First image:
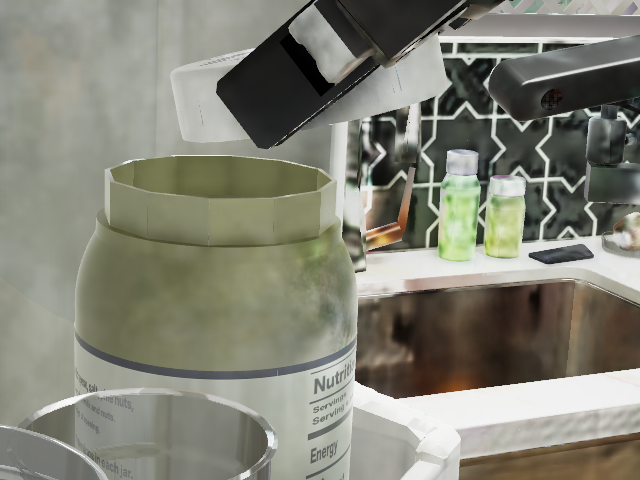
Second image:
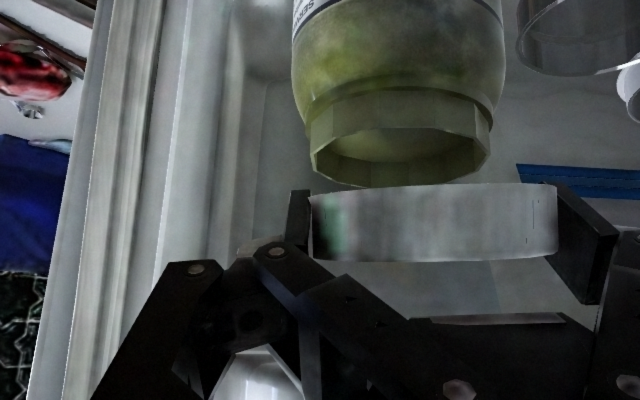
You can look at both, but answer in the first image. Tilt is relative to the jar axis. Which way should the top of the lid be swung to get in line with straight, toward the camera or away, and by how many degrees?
Toward the camera, 2°
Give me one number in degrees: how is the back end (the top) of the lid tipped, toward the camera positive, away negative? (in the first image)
-2°
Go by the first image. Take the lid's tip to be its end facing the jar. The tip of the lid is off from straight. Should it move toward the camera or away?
away
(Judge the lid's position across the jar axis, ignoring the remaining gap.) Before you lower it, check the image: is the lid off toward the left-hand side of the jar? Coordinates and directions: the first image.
No
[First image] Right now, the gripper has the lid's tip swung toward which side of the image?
Right
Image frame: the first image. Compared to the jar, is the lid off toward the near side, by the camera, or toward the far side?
Toward the near side, 14.4 mm.
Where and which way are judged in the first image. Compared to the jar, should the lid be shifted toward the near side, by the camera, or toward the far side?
Toward the far side, 14.4 mm.
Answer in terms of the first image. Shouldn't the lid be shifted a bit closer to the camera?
No
